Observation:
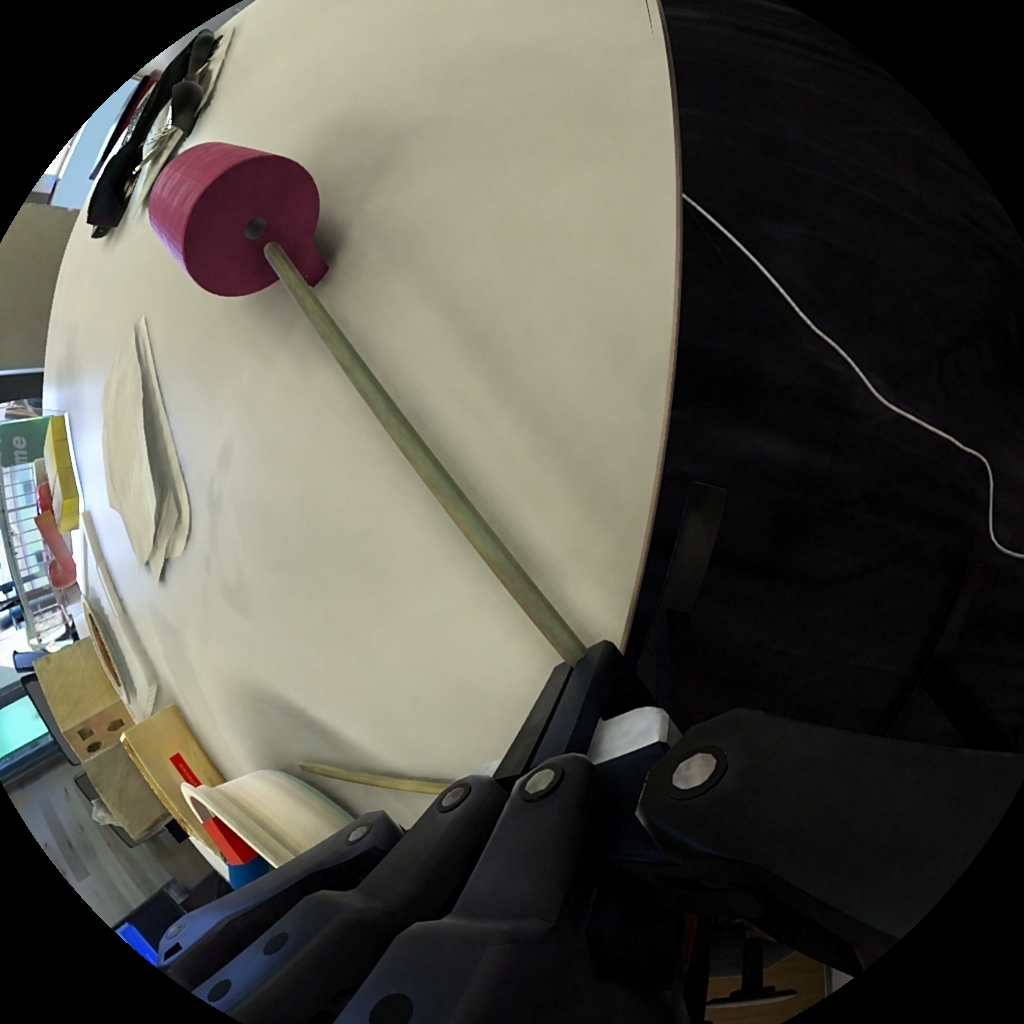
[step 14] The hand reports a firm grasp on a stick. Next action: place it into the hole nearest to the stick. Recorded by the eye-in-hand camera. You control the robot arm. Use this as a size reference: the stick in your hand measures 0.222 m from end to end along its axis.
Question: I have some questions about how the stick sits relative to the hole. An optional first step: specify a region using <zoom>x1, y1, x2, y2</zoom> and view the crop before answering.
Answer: <zoom>220, 190, 330, 300</zoom>
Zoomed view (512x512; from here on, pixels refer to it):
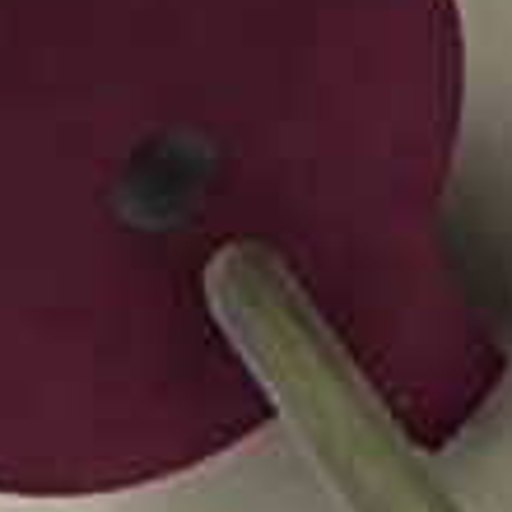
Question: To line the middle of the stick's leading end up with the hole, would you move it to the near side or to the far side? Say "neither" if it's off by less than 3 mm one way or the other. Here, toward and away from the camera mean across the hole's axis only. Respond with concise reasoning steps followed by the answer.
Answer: Leading end at (230, 263), hole at (163, 179)
Gap along the axis ≈ 2.4 mm
Pushed straight in, it lands at (214, 252)
Its miss has a component of 84.6 px to the far side
Scale that way ≈ 13.33 px/mm
Offset = 84.6 / 13.33 = 6.3 mm
Answer: Near side
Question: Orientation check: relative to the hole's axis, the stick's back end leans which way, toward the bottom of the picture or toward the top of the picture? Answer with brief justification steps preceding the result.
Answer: Leading end at (230, 263)
10 mm back along its center line: (289, 349)
If it were straight, that would be at (304, 313)
The difference has a component of 38.7 px toward the bottom of the picture
At about 18.52 px/mm, that's 38.7 / 18.52 = 2.1 mm
Its back end leans asin(2.1 / 10) = 12° that way, so its leading end points toward the top of the picture
Answer: Down
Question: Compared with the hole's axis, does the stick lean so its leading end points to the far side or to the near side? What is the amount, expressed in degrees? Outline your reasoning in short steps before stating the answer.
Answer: Leading end at (230, 263)
10 mm back along its center line: (289, 349)
If it were straight, that would be at (304, 313)
The difference has a component of 13.0 px to the far side
At about 13.55 px/mm, that's 13.0 / 13.55 = 1.0 mm
Its back end leans asin(1.0 / 10) = 6° that way, so its leading end points to the near side
Answer: 6° to the near side
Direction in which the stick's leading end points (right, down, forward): [-0.61, -0.79, -0.02]
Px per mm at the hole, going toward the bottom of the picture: 18.1
